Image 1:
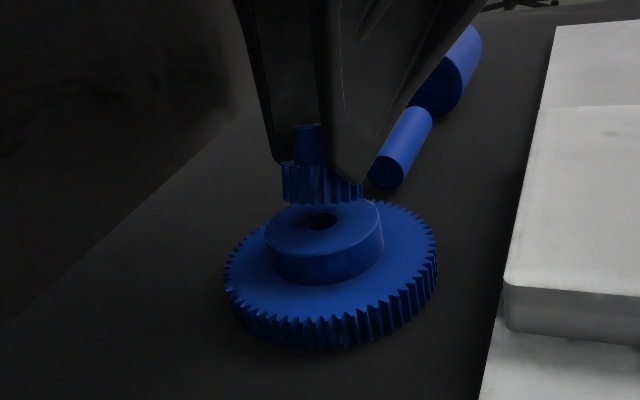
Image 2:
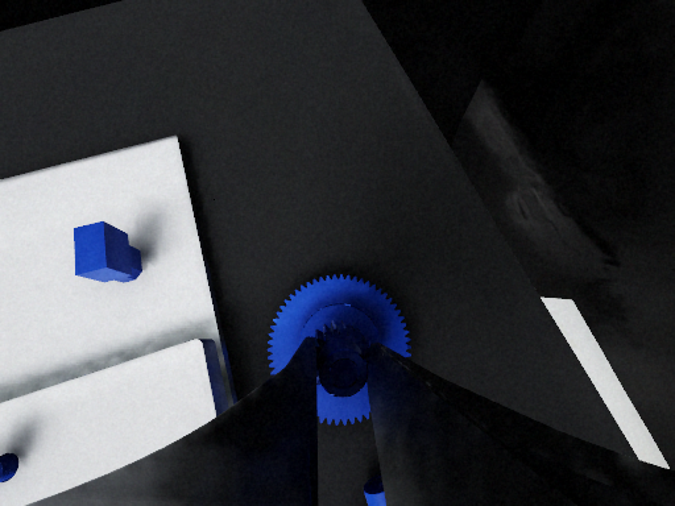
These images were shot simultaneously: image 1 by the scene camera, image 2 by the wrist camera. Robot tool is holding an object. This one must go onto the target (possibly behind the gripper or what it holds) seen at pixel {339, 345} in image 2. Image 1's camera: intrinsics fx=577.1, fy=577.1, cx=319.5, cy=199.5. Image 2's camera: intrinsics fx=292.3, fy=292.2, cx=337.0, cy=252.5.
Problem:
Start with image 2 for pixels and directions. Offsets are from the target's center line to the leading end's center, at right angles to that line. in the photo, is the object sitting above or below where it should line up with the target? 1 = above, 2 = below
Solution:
2
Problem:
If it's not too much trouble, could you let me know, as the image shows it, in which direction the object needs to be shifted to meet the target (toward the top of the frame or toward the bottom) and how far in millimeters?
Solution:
Toward the top of the frame, 1 mm
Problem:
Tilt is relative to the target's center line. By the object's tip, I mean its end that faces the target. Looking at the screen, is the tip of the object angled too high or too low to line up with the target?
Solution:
Too high
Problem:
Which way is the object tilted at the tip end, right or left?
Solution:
Left
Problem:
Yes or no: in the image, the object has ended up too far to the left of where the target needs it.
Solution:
Yes
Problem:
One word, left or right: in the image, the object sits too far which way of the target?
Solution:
left
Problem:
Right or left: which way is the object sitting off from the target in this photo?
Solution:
left
